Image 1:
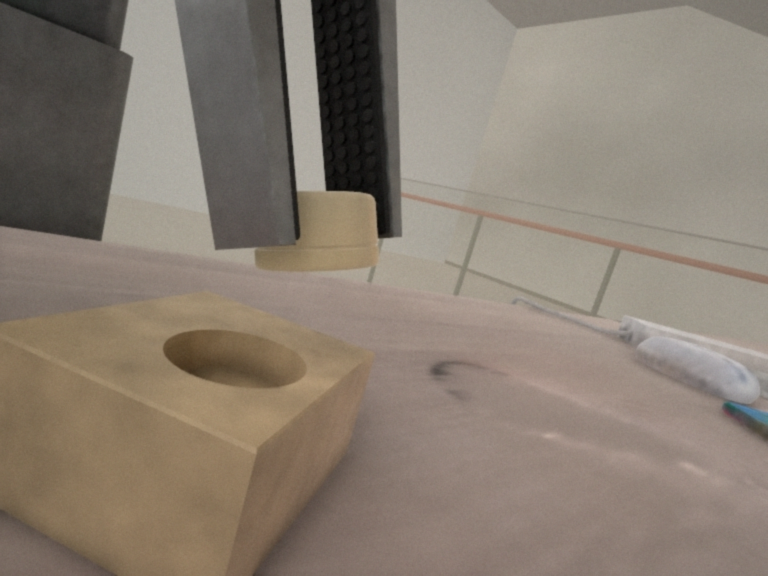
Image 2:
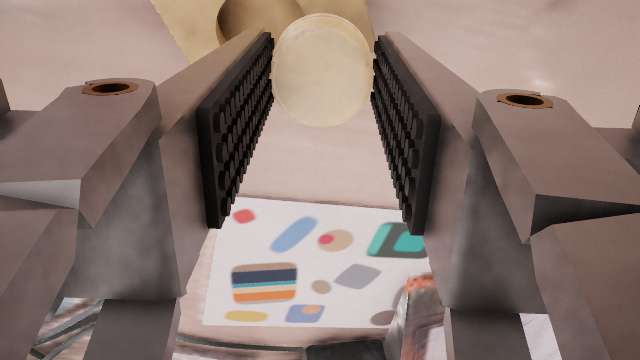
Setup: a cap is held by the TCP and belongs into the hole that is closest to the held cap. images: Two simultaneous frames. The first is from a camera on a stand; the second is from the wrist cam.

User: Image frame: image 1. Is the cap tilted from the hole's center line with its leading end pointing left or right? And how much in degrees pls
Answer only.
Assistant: right, 16.3 degrees
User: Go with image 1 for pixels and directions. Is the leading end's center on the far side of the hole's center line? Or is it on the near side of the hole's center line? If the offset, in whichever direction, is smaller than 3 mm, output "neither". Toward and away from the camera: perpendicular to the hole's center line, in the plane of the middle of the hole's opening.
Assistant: far side
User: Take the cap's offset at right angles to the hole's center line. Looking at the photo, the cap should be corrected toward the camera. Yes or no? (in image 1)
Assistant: Yes
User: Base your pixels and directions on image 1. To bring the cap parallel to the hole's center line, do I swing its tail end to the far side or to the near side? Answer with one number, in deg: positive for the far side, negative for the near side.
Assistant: -4.7
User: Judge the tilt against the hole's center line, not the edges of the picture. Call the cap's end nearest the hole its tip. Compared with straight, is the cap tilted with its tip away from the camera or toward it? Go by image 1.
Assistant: It's tilted with its tip toward the camera.
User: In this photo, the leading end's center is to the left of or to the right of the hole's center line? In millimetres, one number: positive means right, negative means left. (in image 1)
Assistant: 12.7
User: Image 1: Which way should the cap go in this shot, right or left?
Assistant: It should go left.
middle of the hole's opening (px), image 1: (238, 355)
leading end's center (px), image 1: (318, 265)
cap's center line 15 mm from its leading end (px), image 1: (316, 204)
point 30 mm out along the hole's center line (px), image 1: (270, 225)
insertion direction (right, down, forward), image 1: [-0.28, 0.95, 0.17]
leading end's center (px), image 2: (322, 64)
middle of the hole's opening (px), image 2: (262, 31)
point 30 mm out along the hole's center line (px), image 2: (265, 79)
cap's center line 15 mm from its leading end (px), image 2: (321, 78)
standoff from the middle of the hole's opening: 22.3 mm
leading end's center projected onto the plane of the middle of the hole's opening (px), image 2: (313, 30)
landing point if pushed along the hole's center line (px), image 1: (296, 348)
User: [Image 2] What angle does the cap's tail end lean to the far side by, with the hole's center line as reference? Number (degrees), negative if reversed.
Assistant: -15.7
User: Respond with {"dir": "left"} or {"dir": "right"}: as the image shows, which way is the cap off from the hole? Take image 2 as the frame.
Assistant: {"dir": "right"}
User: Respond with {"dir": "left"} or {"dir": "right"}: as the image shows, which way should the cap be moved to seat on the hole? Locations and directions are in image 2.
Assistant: {"dir": "left"}
